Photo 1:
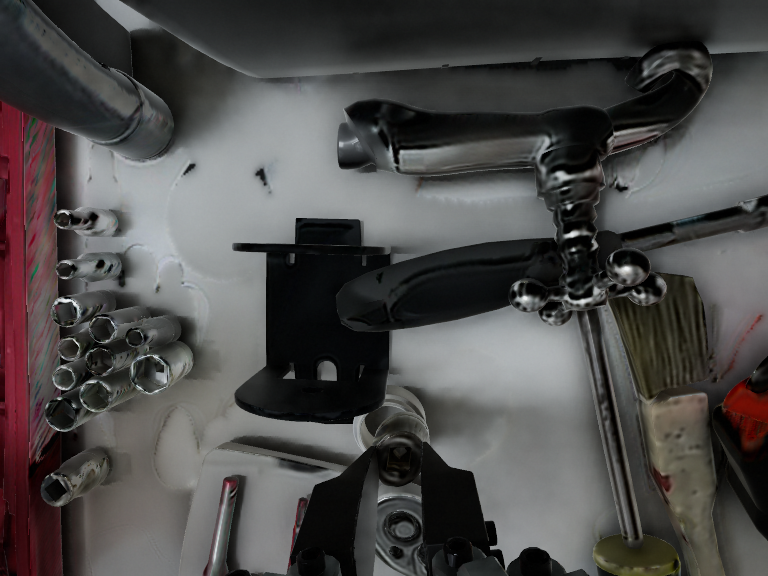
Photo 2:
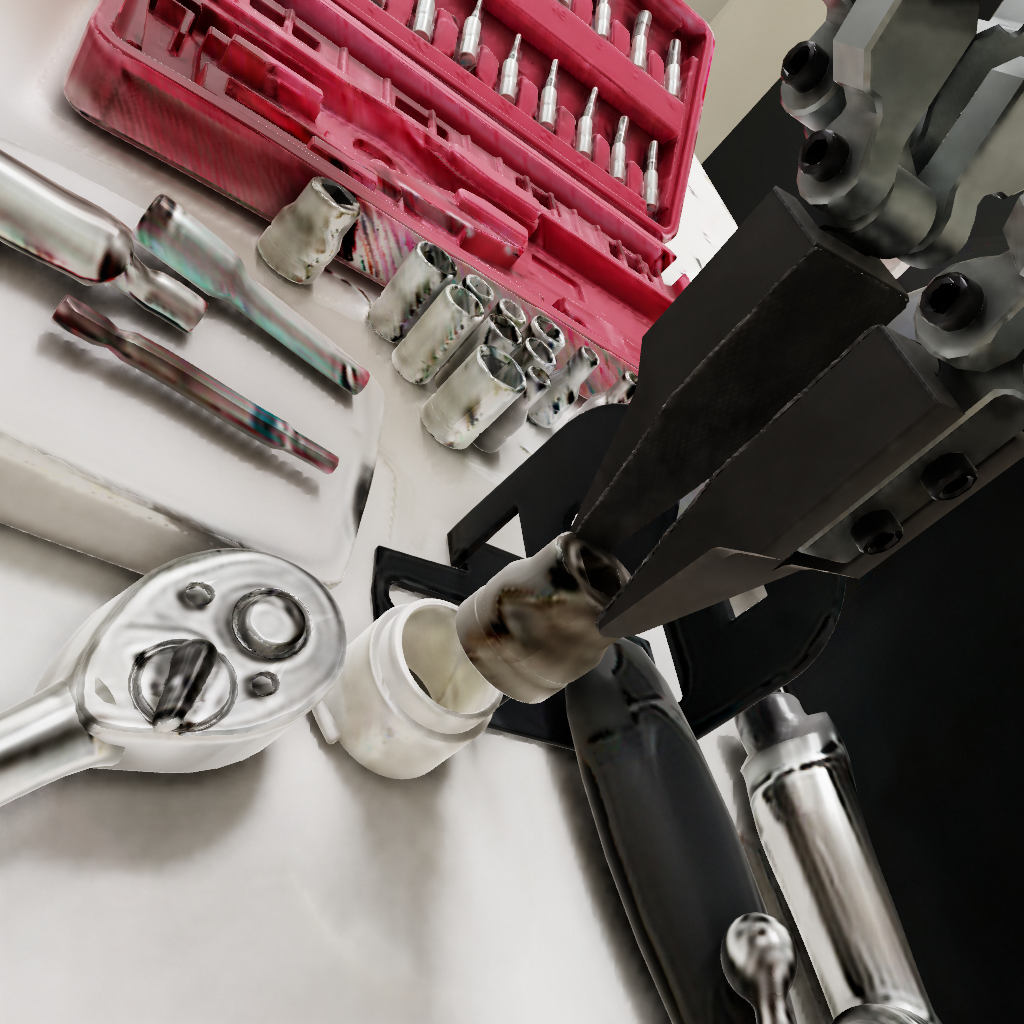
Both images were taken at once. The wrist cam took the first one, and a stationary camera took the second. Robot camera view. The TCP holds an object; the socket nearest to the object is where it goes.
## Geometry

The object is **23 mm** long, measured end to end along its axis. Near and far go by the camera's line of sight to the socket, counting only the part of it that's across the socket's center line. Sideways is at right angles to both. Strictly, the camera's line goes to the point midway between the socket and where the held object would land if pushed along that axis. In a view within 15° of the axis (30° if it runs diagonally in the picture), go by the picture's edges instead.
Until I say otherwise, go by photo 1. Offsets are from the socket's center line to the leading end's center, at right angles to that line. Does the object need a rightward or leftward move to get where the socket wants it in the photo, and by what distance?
Leftward, 5 mm
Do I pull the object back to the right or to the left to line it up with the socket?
left
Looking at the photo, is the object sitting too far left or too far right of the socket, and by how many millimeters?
Too far right, 5 mm
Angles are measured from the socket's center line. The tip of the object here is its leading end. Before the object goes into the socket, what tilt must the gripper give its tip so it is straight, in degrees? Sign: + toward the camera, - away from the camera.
+2°
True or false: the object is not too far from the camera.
True
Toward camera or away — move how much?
2 mm away from the camera.
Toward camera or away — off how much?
2 mm toward the camera.
